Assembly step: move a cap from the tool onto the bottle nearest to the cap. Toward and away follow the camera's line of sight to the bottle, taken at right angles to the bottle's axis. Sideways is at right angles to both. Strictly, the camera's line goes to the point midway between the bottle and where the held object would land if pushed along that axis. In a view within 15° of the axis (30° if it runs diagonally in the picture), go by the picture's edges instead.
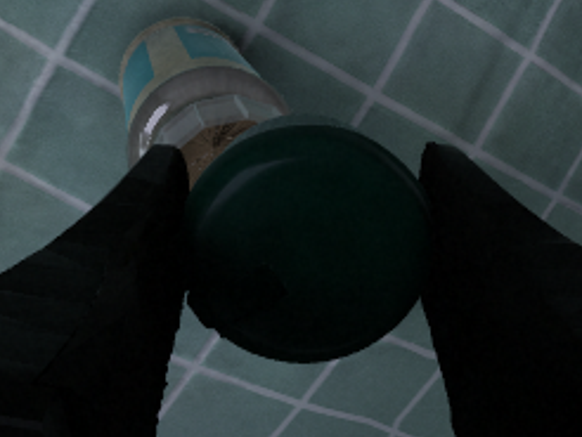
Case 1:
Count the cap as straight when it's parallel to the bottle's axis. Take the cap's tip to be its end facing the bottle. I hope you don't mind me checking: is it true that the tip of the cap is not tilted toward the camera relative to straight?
Yes
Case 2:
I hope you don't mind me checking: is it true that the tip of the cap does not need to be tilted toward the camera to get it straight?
No
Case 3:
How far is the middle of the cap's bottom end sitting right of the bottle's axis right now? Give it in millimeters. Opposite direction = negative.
8
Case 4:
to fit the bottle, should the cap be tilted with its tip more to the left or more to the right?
left
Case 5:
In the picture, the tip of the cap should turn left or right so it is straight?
left
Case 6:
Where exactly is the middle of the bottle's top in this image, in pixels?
(238, 196)
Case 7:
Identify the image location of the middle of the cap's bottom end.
(302, 208)
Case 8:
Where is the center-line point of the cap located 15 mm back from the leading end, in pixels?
(302, 239)
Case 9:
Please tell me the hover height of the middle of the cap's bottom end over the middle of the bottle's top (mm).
8
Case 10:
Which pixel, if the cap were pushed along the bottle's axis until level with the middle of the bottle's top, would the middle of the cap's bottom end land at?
(290, 190)
